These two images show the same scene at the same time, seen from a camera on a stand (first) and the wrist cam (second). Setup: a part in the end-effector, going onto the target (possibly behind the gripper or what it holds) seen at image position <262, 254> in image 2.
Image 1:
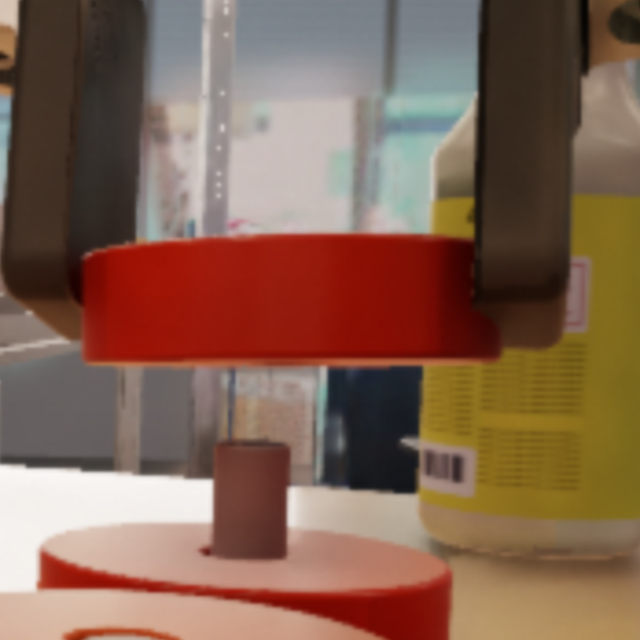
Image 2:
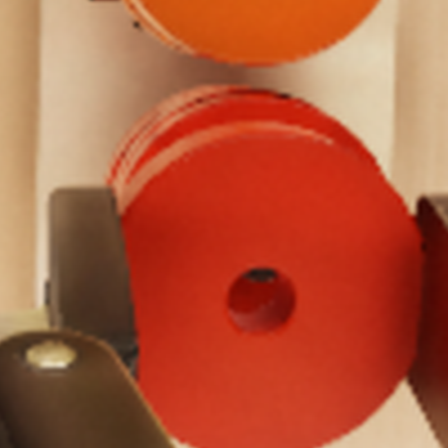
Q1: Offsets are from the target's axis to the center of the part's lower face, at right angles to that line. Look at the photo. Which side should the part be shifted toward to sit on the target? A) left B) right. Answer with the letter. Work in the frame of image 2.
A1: B
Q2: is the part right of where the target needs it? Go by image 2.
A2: no
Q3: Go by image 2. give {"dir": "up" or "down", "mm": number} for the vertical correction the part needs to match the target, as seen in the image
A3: {"dir": "up", "mm": 2.1}
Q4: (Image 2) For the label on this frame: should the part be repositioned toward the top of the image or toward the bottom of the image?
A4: Top
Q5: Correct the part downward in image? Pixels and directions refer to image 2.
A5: No
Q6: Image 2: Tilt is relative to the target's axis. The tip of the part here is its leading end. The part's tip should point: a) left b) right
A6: b
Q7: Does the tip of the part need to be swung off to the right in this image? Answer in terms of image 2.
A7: Yes.
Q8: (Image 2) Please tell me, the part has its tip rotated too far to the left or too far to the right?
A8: Too far to the left.
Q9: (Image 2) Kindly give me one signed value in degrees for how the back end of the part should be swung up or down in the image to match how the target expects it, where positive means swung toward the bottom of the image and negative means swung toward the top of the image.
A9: -3°
